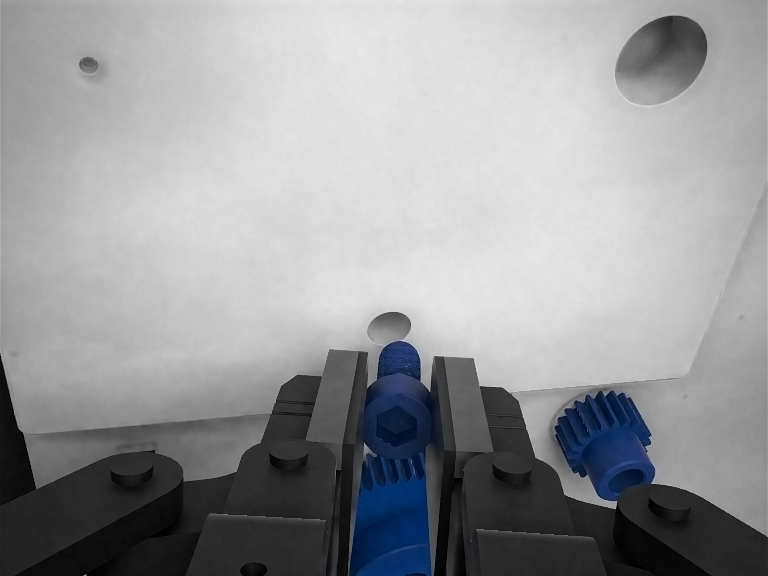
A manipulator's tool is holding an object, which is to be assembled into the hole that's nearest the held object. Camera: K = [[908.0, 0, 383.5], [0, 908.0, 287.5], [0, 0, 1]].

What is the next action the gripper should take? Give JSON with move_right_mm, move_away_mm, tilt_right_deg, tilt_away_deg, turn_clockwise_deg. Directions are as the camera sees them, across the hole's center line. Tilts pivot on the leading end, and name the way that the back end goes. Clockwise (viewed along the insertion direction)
{"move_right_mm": -0.1, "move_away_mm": 0.3, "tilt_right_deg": 8, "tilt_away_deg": 23, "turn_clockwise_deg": 0}

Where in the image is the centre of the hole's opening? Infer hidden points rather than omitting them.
x=389, y=329

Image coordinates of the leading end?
x=399, y=360

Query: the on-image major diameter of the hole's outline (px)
43

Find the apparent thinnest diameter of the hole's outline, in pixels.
32

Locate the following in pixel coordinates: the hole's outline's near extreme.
x=384, y=313

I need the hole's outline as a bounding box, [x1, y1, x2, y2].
[367, 312, 410, 345]

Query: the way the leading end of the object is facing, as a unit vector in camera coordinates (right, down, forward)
[0.03, -0.32, 0.95]

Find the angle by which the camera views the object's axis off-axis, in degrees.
23.5

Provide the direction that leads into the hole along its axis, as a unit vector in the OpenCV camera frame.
[-0.20, -0.63, 0.75]

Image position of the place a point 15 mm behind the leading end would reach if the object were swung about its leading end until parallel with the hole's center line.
x=416, y=416

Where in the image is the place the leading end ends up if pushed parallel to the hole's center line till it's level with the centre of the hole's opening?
x=389, y=328

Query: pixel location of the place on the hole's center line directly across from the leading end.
x=399, y=361
